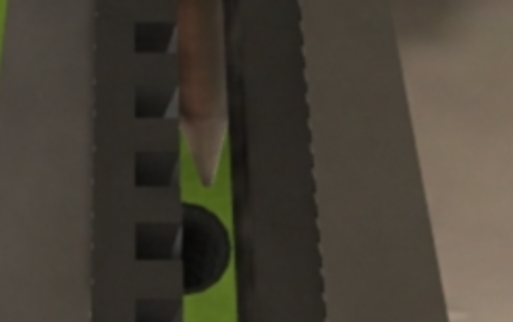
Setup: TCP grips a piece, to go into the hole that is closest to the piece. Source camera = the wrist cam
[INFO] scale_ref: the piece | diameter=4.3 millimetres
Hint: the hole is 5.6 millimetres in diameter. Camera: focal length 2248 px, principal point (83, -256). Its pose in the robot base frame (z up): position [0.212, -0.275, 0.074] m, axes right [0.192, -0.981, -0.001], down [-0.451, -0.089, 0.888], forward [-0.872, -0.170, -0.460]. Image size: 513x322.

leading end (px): (207, 182)
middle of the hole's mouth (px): (184, 248)
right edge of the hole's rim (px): (225, 255)
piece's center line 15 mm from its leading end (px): (202, 91)
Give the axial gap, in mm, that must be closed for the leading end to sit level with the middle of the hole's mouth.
Unclear when looking along the axis: probably 0 to 13 mm. A side view would help.
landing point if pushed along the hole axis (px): (204, 198)
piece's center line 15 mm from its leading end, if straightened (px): (218, 113)
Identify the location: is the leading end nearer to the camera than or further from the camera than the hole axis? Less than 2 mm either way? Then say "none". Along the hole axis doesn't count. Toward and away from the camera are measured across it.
further
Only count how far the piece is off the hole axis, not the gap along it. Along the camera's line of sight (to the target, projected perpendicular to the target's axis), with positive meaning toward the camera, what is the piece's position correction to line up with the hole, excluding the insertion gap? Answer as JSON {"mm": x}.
{"mm": 4}
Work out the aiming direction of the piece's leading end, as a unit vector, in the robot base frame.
[-0.96, -0.26, 0.10]
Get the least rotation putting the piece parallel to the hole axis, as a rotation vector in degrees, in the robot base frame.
[1, -6, -4]
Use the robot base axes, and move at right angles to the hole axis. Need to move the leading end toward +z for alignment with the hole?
yes
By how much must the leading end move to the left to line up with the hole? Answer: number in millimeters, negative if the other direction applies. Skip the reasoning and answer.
+1
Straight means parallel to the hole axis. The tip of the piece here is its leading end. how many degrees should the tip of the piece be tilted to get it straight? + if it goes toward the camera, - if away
-5°
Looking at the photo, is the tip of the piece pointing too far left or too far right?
It's pointing too far right.
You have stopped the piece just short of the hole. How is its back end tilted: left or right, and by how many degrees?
Left, 5°
